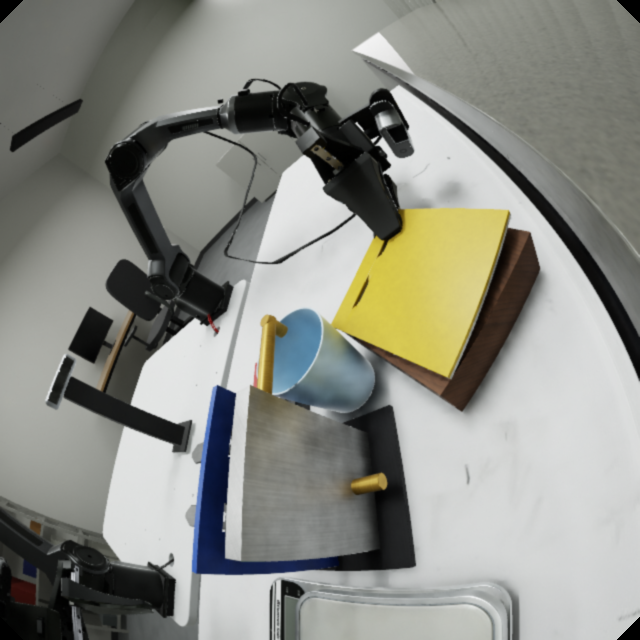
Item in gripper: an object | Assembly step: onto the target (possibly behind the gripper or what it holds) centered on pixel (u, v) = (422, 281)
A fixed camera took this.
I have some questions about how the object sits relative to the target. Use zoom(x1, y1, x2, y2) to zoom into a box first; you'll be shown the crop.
zoom(190, 180, 570, 560)
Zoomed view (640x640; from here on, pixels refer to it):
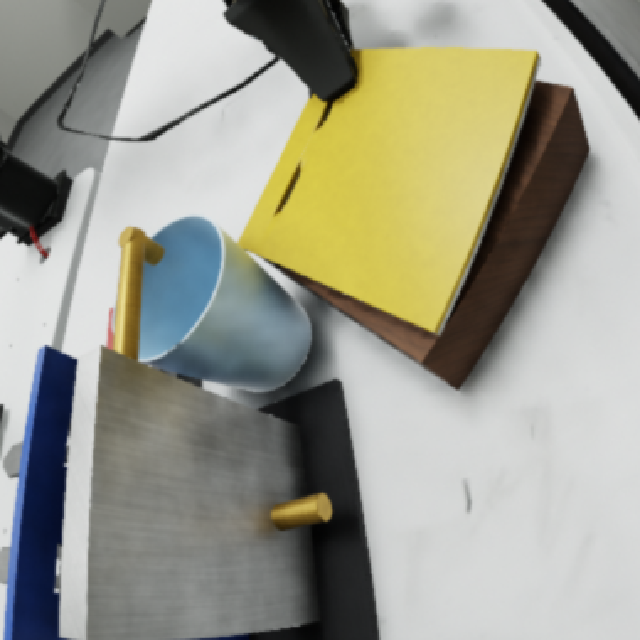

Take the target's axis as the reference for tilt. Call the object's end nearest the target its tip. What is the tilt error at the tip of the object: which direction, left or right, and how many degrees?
Right, 5.0°

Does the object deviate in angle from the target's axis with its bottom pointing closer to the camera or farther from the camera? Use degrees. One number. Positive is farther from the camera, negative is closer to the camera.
3.3

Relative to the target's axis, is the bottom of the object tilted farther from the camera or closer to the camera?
farther

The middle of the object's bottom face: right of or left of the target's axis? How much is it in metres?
left, 0.001 m

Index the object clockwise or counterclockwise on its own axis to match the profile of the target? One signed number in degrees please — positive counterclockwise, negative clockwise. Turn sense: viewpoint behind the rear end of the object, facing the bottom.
-6.3

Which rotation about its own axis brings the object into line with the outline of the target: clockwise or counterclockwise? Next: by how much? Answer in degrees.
clockwise, 6.3 degrees

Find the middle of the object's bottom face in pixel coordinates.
(381, 162)

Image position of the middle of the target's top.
(391, 171)

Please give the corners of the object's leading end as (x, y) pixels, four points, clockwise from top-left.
(337, 56), (541, 58), (440, 336), (243, 249)

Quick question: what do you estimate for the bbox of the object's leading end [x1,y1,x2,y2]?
[243, 56, 541, 336]

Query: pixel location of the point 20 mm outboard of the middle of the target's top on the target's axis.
(370, 145)

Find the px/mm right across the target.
2.2

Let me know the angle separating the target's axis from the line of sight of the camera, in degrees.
45.4 degrees

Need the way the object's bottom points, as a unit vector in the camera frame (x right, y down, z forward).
[0.71, 0.38, 0.59]

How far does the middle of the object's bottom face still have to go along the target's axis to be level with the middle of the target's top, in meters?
0.009 m

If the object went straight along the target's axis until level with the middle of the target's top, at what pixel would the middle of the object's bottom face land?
(390, 173)

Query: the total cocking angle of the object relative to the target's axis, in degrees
6.0 degrees
